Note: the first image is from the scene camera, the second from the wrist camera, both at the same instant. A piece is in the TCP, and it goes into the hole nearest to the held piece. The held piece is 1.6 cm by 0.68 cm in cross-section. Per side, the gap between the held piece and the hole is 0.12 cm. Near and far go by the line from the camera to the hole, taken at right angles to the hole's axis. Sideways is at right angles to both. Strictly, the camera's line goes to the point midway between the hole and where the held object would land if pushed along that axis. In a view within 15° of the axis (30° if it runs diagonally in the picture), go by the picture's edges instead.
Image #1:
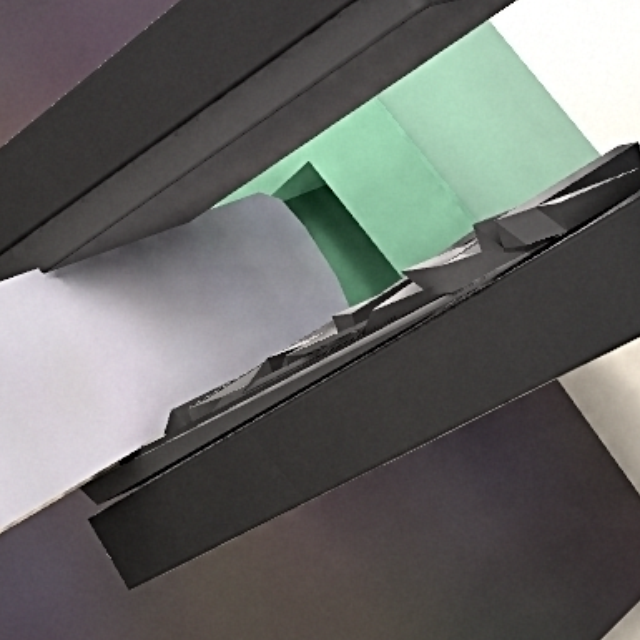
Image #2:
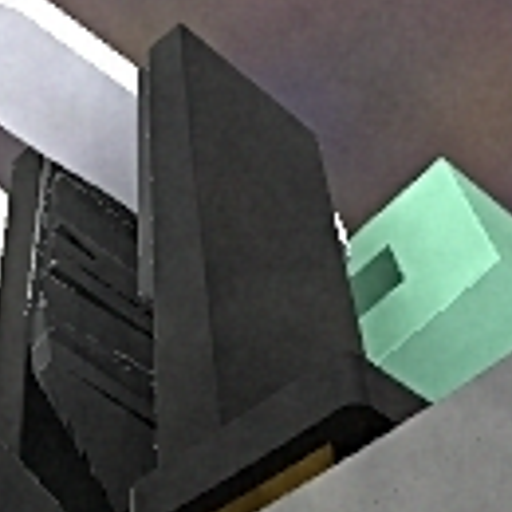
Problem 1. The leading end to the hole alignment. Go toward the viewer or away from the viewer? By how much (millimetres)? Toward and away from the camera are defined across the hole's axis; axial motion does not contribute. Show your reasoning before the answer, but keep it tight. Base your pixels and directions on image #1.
Image #1: leading end at x=295, y=268, hole at x=332, y=254
Image #2: leading end at x=321, y=270, hole at x=354, y=298
Let g be the gap along the axis, d the offset away from image #1's camera, and s the offset downward in image #1
s ≈ -0.4 mm
In image #1 it looks 4.1 mm out along the axis: 0.44 g + 0.9 d = 4.1
In image #2 it looks 6.7 mm out along the axis: 0.78 g + 0.51 d + 0.36 s = 6.7
Solving: g = 8.5 mm, d = 0.4 mm
=> 0.4 mm toward

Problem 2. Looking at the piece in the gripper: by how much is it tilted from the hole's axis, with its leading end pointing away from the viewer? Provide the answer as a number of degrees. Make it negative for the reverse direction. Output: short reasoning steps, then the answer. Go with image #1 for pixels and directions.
If it were straight, the piece would be seen about 27° from end-on
It's seen about 24° from end-on
Its back end leans 27 - 24 = 3° toward the viewer, so its leading end points away from the viewer
=> 3

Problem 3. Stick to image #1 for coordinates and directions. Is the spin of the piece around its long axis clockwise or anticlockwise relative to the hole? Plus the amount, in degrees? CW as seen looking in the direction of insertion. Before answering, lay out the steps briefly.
Across its leading end, its midline runs from x=261, y=214 to x=329, y=322
Matched to the hole, that would run from x=255, y=218 to x=335, y=318
So it's rolled about 7° clockwise
=> 7° clockwise
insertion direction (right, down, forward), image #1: [0.44, -0.19, 0.88]
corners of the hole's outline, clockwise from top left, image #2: x=305, y=315, x=388, y=244, x=405, y=279, x=318, y=352
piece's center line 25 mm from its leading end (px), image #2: x=212, y=196
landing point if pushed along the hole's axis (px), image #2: x=355, y=295
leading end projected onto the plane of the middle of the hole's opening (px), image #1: x=327, y=252

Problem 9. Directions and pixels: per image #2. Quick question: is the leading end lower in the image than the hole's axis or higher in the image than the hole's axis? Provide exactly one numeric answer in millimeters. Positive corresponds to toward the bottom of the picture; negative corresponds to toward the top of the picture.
-0.6

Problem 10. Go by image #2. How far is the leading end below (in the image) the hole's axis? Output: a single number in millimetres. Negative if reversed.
-0.6
